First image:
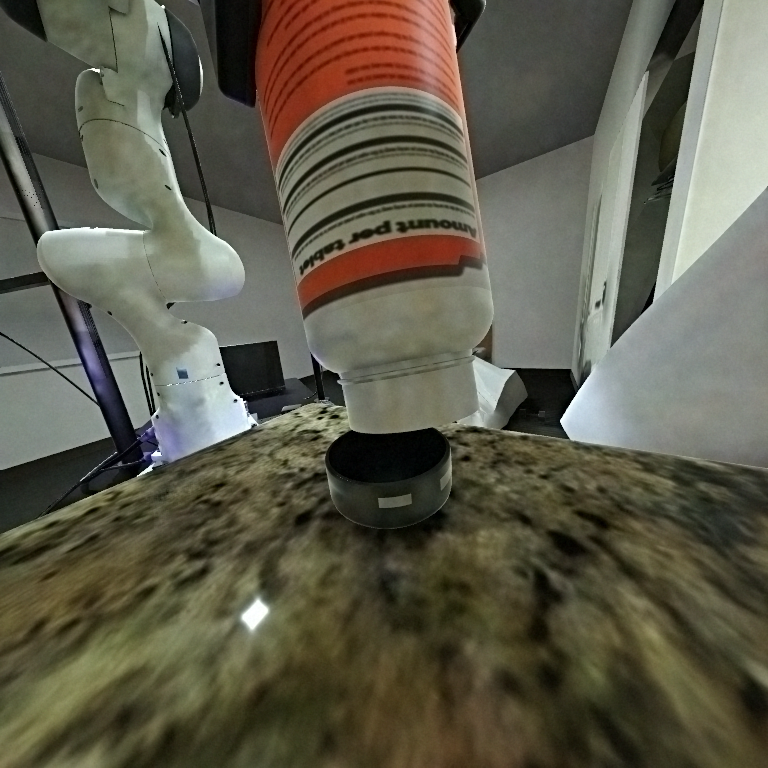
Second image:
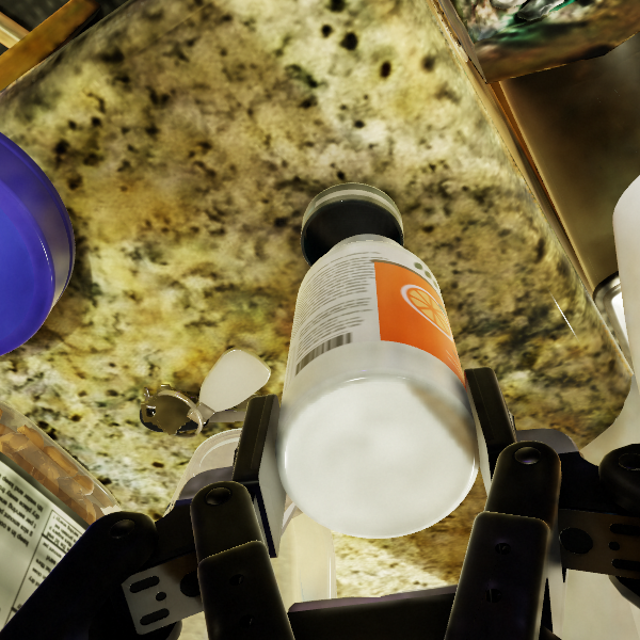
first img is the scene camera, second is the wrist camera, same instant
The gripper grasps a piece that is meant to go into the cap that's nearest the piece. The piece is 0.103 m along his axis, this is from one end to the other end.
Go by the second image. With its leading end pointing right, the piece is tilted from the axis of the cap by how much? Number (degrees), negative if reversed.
-1
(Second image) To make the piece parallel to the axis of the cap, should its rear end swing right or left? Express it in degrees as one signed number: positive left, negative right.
+1
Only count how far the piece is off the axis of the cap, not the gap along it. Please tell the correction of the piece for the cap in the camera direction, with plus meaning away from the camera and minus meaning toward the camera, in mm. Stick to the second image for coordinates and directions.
-8 mm
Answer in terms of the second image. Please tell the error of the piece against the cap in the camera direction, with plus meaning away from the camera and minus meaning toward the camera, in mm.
+8 mm
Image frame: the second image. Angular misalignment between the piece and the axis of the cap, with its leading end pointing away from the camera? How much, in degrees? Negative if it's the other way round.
+12
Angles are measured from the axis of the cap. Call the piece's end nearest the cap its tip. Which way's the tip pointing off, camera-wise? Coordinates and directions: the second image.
Away from the camera.
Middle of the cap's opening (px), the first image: x=386, y=445
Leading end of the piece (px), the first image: x=412, y=413
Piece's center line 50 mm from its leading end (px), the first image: x=381, y=238
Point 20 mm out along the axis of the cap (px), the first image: x=380, y=386
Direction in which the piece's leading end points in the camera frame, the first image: [0.18, 0.98, 0.06]
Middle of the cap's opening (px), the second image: x=352, y=244
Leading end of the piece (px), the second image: x=367, y=279
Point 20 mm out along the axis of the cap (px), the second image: x=351, y=275
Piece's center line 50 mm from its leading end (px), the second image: x=371, y=348
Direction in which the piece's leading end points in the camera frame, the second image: [0.01, -0.36, 0.93]
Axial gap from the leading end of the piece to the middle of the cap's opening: 12 mm
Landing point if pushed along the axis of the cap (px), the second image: x=367, y=260
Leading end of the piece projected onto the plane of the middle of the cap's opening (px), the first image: x=415, y=450
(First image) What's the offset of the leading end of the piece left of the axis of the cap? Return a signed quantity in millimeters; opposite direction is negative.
-9
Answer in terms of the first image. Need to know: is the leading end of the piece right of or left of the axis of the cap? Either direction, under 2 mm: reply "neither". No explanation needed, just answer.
Right
